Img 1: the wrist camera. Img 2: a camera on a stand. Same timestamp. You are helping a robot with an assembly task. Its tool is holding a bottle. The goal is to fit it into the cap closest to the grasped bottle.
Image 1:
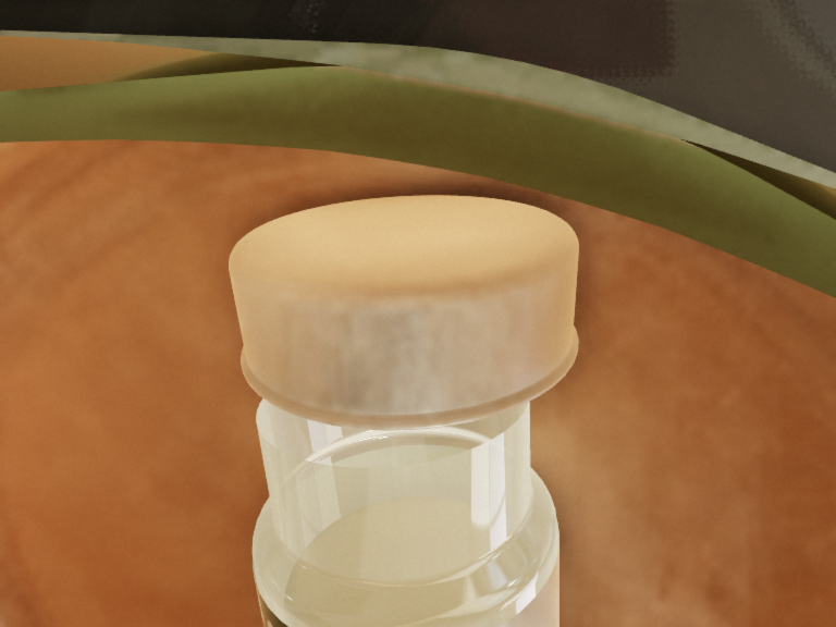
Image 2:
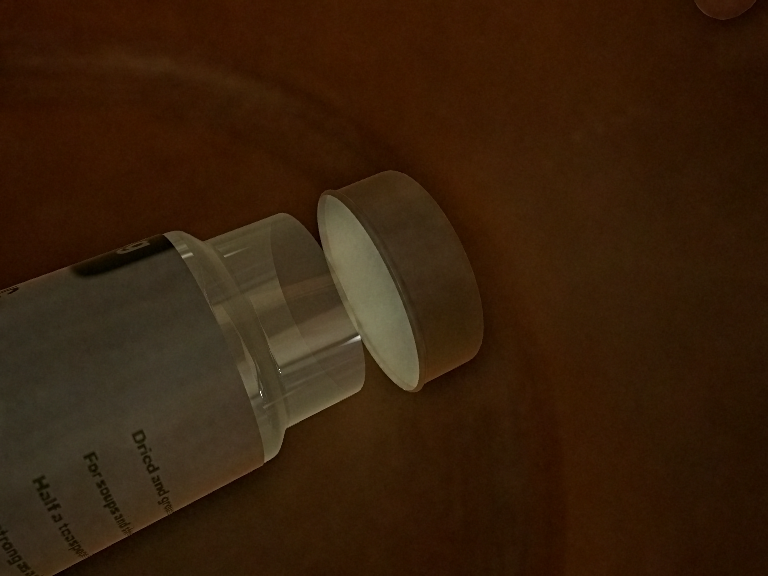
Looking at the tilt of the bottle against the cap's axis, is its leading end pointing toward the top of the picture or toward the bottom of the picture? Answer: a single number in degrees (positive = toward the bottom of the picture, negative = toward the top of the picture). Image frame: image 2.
1

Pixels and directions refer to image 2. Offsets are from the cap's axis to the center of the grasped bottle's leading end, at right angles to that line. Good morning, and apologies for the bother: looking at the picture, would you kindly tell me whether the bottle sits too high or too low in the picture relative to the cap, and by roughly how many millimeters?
Too high, by 2 mm

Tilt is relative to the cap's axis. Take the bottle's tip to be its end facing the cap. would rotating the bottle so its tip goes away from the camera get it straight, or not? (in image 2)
no

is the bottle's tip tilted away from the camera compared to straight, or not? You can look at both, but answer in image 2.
yes

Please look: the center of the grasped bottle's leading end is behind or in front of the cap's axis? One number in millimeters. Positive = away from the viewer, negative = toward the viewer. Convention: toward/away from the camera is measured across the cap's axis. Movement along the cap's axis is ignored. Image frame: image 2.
2

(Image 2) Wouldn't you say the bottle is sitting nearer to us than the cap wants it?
No
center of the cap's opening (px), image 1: [409, 334]
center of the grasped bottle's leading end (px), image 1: [393, 392]
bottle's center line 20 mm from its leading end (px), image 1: [405, 517]
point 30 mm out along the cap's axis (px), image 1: [420, 518]
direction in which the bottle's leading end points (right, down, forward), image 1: [-0.07, -0.95, -0.30]
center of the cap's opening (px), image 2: [366, 293]
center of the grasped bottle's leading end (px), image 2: [314, 304]
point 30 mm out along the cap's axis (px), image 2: [213, 363]
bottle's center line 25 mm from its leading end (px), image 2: [185, 361]
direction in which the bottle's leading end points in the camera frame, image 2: [0.84, -0.38, 0.39]
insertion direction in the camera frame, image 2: [0.87, -0.40, 0.28]
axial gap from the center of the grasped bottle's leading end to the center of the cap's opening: 9 mm
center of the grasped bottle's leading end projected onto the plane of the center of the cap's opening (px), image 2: [358, 284]
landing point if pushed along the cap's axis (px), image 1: [388, 330]

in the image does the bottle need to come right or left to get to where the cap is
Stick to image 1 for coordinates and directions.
right

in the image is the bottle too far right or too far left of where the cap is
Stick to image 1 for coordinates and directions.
too far left
